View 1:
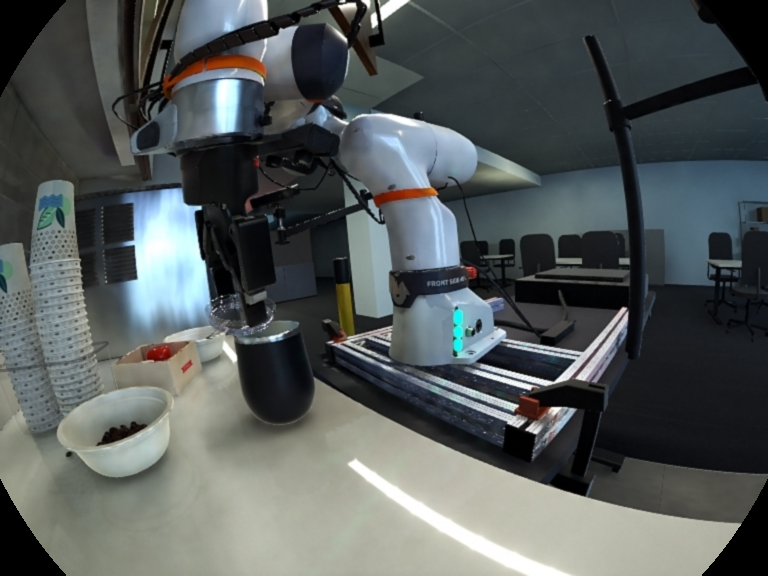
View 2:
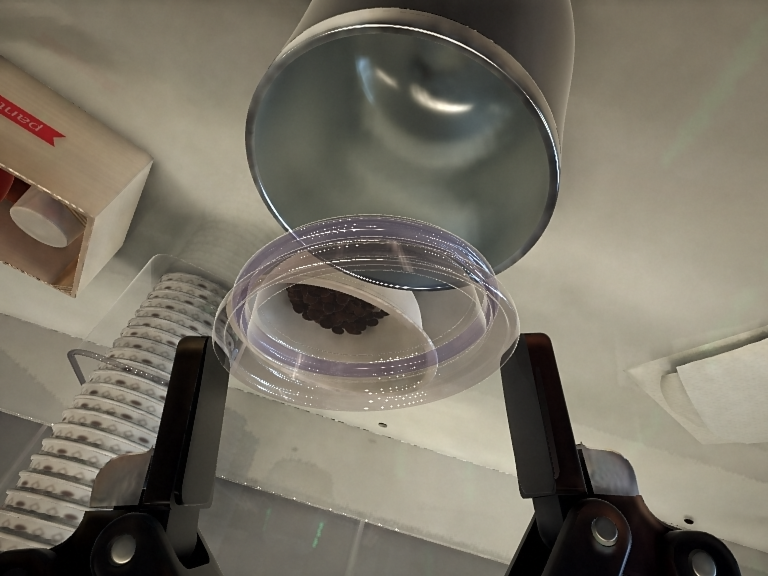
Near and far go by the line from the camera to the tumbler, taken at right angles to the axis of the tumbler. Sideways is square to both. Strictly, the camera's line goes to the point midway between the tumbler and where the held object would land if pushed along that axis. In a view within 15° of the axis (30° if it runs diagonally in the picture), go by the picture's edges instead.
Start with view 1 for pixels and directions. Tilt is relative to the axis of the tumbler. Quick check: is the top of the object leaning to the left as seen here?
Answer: No.
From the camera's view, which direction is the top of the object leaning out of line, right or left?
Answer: Right
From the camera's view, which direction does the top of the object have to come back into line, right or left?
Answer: Left
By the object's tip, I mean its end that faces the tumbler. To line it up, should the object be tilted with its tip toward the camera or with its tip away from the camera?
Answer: Tilt it 14.9° with its tip toward the camera.
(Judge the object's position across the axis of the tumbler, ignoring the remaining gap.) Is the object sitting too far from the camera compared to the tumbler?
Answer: No
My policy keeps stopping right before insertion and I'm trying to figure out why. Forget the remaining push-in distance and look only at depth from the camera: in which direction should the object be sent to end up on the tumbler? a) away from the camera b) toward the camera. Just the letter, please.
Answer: a
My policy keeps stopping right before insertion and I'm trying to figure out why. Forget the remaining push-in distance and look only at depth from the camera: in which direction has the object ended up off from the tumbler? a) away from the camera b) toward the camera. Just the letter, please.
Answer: b
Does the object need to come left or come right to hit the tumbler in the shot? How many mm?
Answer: Right, 27 mm
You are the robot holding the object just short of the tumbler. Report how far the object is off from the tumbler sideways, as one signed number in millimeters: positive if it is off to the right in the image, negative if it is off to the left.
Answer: -27 mm
